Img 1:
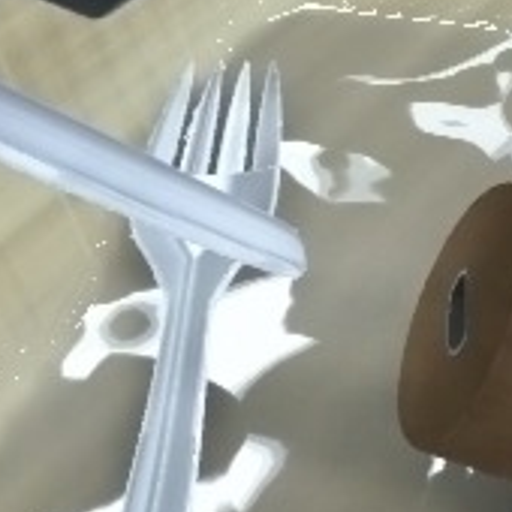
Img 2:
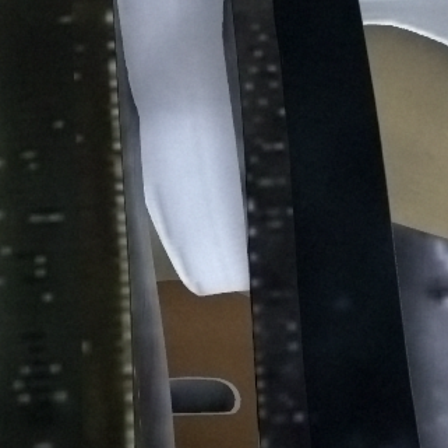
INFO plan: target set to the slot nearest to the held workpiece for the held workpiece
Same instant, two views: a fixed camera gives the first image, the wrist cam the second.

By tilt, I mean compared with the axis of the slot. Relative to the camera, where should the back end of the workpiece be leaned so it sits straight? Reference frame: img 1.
Away from the camera
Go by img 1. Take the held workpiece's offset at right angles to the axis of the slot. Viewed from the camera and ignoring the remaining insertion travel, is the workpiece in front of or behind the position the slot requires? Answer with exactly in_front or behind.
behind
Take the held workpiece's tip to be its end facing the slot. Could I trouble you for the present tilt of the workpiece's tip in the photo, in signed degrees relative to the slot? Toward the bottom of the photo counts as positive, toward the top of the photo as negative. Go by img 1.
+3°
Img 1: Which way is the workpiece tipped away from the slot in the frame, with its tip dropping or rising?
dropping
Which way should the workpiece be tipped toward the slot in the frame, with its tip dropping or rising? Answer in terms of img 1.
rising
